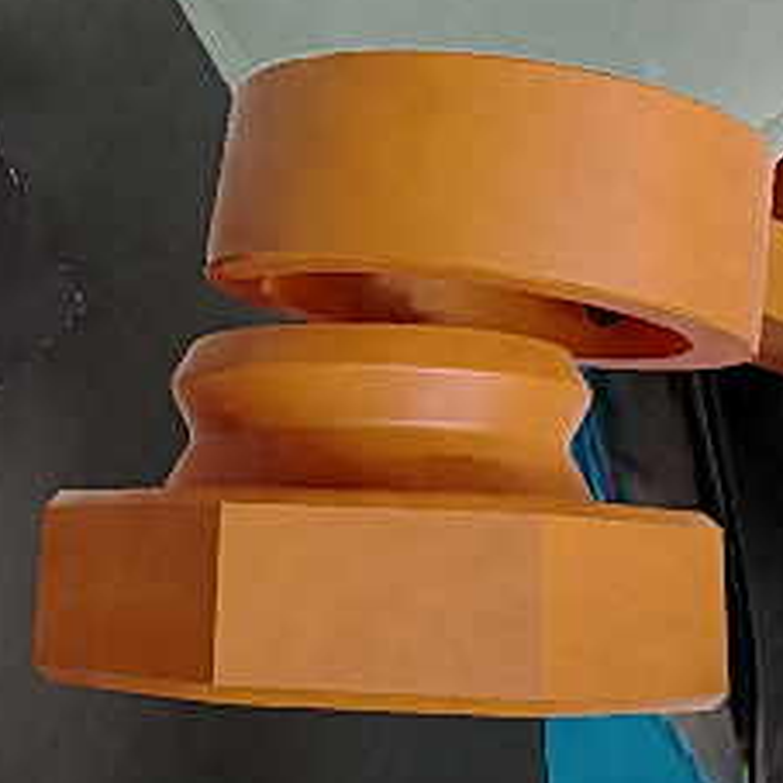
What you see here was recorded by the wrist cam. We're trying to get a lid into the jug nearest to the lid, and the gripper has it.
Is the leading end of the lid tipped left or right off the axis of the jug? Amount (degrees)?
Left, 7 degrees

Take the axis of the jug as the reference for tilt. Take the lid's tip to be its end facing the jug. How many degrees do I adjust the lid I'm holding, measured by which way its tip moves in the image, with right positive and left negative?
7°

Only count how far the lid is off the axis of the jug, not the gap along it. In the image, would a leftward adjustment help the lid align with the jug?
No

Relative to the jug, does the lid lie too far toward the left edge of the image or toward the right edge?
It lies too far toward the left edge.

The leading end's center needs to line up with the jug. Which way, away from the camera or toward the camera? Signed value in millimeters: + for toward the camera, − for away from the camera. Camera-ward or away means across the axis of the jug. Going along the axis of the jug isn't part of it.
-1

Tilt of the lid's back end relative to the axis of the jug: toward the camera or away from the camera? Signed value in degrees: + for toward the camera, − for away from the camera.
+1

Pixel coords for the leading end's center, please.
(379, 353)

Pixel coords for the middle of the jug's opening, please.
(472, 319)

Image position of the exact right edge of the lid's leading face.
(580, 358)

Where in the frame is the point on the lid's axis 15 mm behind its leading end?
(376, 566)

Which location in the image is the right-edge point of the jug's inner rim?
(691, 351)

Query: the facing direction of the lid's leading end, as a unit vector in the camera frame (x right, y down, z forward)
[0.04, -0.96, 0.27]

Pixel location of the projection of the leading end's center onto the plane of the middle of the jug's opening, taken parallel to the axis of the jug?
(386, 304)

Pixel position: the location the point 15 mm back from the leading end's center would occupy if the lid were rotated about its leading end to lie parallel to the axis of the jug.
(349, 564)

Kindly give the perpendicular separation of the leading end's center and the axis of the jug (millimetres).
6 mm
